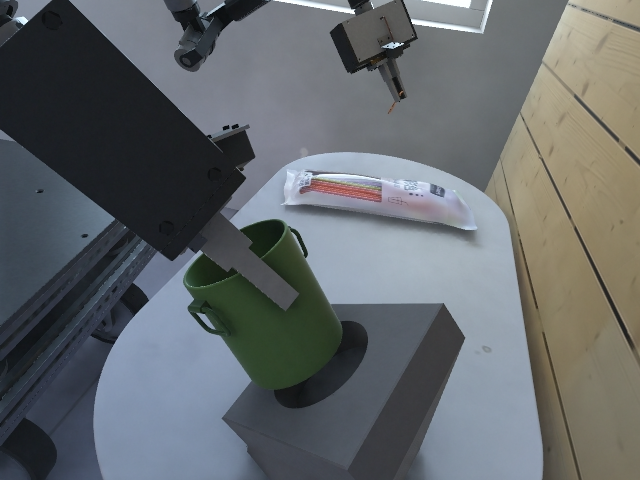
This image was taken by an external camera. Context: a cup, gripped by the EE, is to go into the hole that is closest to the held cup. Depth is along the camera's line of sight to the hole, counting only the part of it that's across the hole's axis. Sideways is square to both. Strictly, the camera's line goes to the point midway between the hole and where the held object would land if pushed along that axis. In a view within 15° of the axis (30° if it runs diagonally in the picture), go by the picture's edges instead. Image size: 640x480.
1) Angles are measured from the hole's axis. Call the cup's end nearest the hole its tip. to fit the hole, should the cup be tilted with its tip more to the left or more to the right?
right
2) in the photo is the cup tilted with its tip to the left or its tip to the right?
left
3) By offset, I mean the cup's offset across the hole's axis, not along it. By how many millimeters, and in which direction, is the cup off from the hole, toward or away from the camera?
21 mm away from the camera
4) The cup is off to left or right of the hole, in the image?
Left
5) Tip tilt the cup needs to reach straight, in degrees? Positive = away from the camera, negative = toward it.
-5°
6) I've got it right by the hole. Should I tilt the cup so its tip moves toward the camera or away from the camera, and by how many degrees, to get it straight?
Tip toward the camera, 5°
